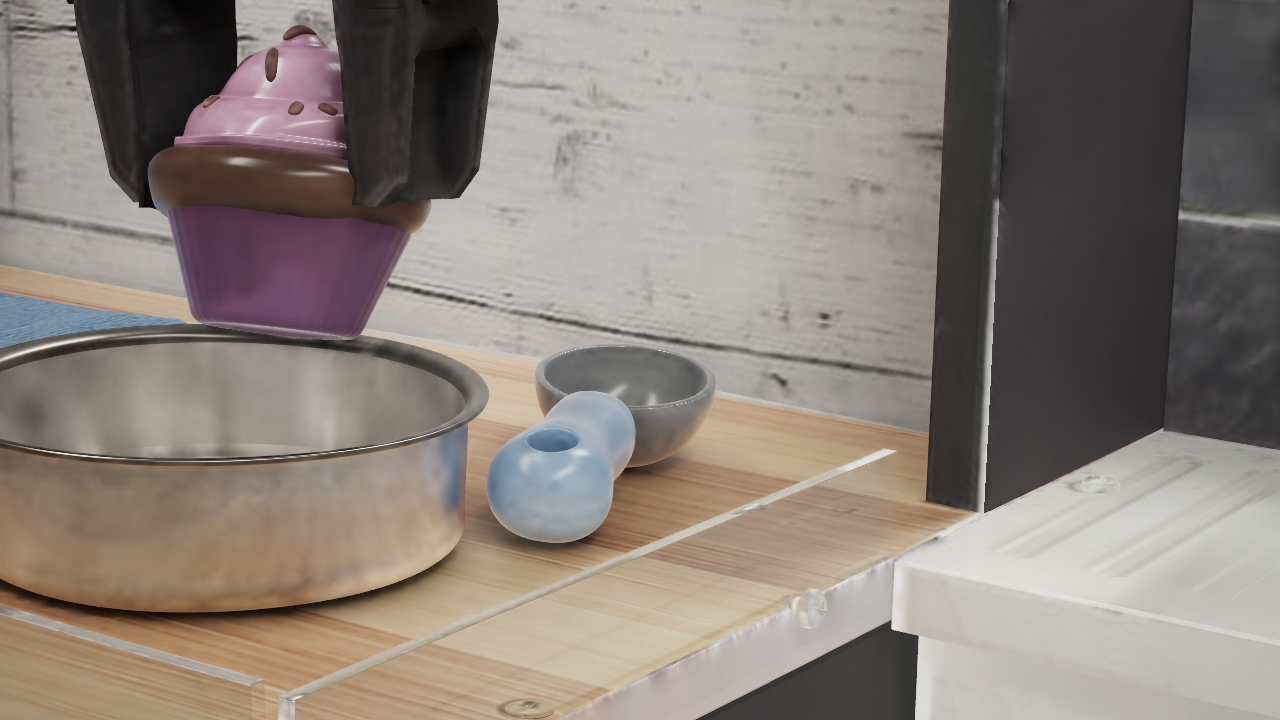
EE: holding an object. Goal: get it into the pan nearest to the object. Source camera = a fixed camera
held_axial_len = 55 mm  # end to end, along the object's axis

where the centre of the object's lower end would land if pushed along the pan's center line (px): [276, 385]
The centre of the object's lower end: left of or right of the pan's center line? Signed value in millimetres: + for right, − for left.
10.9
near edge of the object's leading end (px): [279, 326]
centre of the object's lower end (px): [275, 331]
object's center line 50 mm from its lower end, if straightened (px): [273, 54]
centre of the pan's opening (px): [215, 392]
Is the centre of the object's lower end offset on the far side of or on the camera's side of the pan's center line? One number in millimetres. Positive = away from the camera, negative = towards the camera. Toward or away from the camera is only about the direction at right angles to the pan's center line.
4.6
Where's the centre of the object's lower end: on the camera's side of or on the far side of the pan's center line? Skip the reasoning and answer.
far side
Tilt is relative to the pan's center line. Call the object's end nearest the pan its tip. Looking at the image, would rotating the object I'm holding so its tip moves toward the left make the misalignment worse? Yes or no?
Yes
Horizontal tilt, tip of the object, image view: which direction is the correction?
Right
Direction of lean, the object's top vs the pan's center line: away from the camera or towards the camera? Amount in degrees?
away, 16°
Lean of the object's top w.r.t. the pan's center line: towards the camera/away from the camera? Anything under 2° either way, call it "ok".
away
